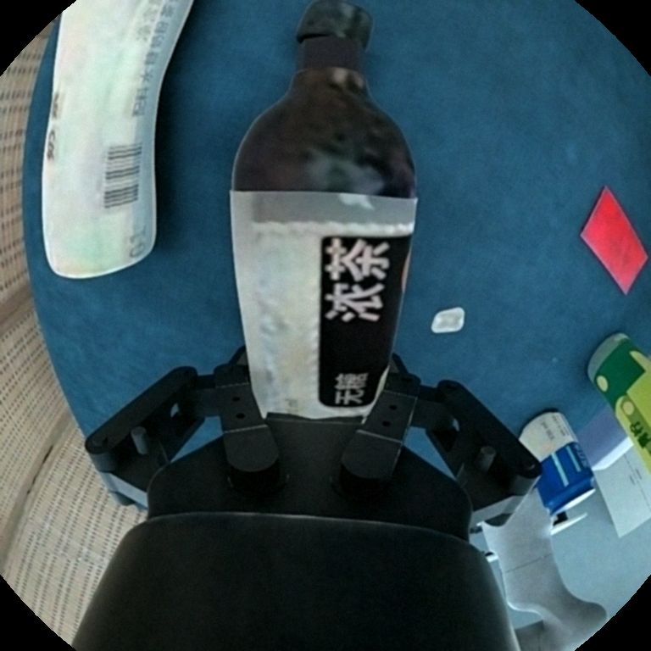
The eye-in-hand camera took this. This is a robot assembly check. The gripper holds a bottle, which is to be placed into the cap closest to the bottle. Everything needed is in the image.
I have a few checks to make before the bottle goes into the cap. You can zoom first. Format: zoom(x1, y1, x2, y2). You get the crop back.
zoom(120, 0, 470, 350)
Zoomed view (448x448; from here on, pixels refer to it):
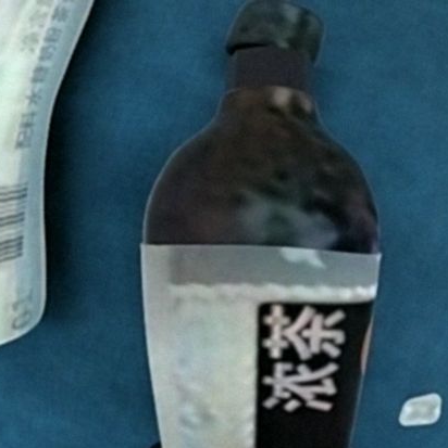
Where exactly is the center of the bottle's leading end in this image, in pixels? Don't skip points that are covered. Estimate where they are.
x=270, y=61
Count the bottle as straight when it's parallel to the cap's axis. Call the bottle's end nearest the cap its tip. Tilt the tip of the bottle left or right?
Right
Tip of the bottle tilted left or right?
Left
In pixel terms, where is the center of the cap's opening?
x=268, y=59
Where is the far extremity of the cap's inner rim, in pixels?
x=264, y=70
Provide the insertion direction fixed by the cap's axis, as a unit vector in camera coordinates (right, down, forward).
[0.27, -0.79, -0.55]
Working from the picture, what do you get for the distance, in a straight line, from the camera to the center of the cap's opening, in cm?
12.8 cm
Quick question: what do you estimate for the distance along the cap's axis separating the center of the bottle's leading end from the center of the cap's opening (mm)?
6 mm
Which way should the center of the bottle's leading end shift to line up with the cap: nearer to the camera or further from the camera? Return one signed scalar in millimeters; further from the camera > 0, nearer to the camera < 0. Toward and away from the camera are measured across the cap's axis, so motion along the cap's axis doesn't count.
14
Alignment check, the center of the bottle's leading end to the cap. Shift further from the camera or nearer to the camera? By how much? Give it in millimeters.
Further, 14 mm
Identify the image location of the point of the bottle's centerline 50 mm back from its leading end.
x=262, y=227
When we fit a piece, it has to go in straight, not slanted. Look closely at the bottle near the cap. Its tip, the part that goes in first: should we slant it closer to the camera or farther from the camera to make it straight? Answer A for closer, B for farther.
A
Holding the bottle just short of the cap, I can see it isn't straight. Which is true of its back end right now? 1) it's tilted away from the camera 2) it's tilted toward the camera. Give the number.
2
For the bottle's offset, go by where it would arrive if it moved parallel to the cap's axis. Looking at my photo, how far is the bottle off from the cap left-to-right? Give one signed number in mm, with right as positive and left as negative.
+1 mm
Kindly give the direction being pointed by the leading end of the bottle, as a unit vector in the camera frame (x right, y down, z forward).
[0.04, -0.84, -0.53]
